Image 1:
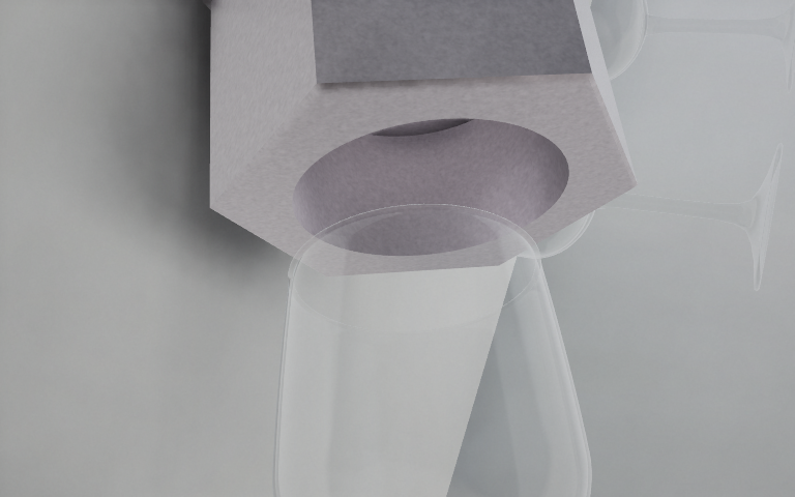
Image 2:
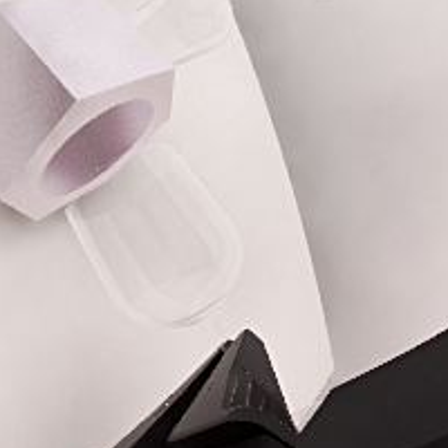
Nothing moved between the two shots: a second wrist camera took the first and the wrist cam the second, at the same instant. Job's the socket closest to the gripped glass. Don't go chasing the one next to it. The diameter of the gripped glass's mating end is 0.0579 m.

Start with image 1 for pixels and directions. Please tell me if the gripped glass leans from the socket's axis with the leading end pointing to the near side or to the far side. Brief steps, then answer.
Leading end at (414, 275)
30 mm back along its center line: (424, 408)
If it were straight, that would be at (430, 414)
The difference has a component of 4.6 px to the near side
At about 1.09 px/mm, that's 4.6 / 1.09 = 4.2 mm
Its rear end leans asin(4.2 / 30) = 8° that way, so its leading end points to the far side
=> far side
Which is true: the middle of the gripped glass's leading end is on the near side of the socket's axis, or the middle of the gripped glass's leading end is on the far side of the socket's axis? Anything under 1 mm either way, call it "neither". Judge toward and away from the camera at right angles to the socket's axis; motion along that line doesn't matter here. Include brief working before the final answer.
Image 1: leading end at (414, 275), socket at (430, 198)
Image 2: leading end at (121, 182), socket at (97, 150)
Let g be the gap along the axis, d the offset away from image 1's camera, and s the offset to the right in image 1
s ≈ -5.5 mm
In image 1 it looks 16.1 mm out along the axis: 0.88 g + 0.47 d + 0.01 s = 16.1
In image 2 it looks -0.8 mm across the axis (right is positive): 0.54 d + 0.84 s = -0.8
Solving: g = 14.6 mm, d = 7.1 mm
=> far side
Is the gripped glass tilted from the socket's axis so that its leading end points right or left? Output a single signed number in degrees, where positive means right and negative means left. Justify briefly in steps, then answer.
Leading end at (414, 275)
30 mm back along its center line: (424, 408)
If it were straight, that would be at (430, 414)
The difference has a component of 5.2 px left
At about 5.07 px/mm, that's 5.2 / 5.07 = 1.0 mm
Its rear end leans asin(1.0 / 30) = 2° that way, so its leading end points right
=> 2
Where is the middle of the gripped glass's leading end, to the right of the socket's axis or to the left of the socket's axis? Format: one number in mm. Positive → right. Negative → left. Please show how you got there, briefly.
Leading end at (414, 275), socket at (430, 198)
Gap along the axis ≈ 14.5 mm
Pushed straight in, it lands at (407, 216)
Its miss has a component of 25.2 px left
Scale that way ≈ 4.55 px/mm
Offset = 25.2 / 4.55 = 5.5 mm
=> -5.5
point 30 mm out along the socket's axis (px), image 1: (448, 330)
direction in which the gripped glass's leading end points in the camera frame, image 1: [-0.05, -0.84, 0.54]
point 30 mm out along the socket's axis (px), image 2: (142, 205)
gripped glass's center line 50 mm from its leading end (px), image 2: (185, 280)
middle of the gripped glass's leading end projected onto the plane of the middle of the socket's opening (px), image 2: (100, 157)
